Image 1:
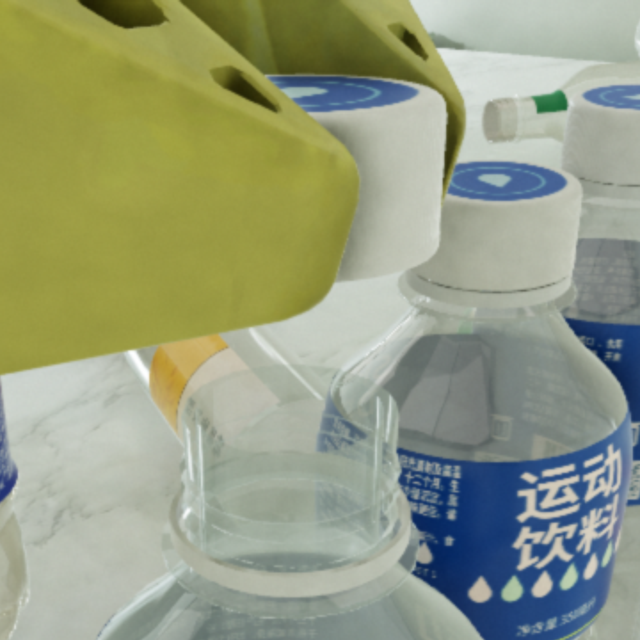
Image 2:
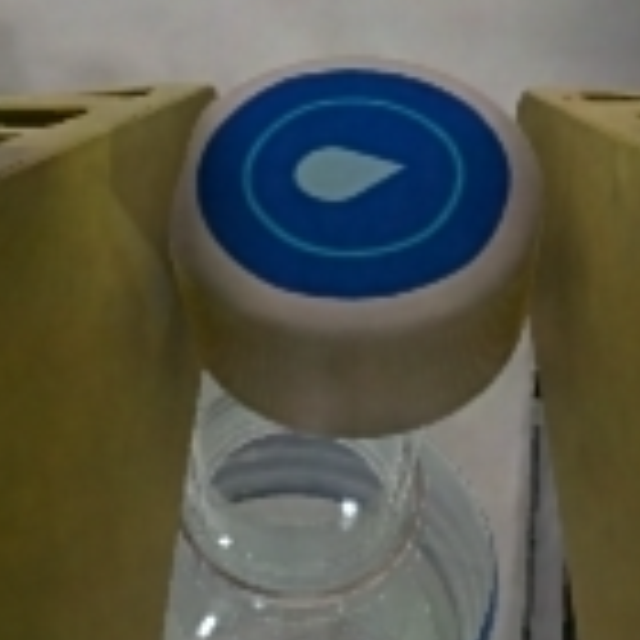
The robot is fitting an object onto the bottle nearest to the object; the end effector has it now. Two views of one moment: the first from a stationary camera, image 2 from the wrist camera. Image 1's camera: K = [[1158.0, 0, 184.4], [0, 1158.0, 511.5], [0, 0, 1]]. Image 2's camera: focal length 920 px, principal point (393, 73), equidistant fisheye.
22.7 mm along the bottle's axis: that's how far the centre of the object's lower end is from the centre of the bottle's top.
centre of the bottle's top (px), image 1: (289, 409)
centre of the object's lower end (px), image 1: (291, 242)
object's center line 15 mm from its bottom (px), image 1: (295, 95)
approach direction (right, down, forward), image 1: [0.05, 0.85, 0.53]
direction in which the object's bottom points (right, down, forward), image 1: [0.02, 0.88, 0.47]
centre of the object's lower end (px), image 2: (354, 287)
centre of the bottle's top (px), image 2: (298, 427)
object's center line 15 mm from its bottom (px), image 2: (353, 172)
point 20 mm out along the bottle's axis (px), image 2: (301, 323)
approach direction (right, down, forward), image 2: [-0.10, 0.77, 0.63]
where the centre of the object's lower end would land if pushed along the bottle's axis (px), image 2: (341, 411)
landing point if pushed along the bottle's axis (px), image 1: (291, 429)
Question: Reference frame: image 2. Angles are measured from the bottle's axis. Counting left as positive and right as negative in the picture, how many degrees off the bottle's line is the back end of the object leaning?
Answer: 4.2°
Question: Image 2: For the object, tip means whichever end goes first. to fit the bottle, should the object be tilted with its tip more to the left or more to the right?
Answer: left
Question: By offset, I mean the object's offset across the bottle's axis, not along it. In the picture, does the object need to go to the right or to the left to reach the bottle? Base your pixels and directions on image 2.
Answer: It needs to go to the left.
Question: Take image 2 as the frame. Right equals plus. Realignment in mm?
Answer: -4 mm
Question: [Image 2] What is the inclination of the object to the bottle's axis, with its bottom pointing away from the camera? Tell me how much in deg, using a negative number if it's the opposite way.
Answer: +0.9
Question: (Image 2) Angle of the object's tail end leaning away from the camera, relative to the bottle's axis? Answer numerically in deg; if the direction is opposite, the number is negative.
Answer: -0.9
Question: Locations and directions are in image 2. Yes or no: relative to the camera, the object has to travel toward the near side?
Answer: Yes
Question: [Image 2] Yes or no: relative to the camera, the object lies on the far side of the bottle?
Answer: Yes
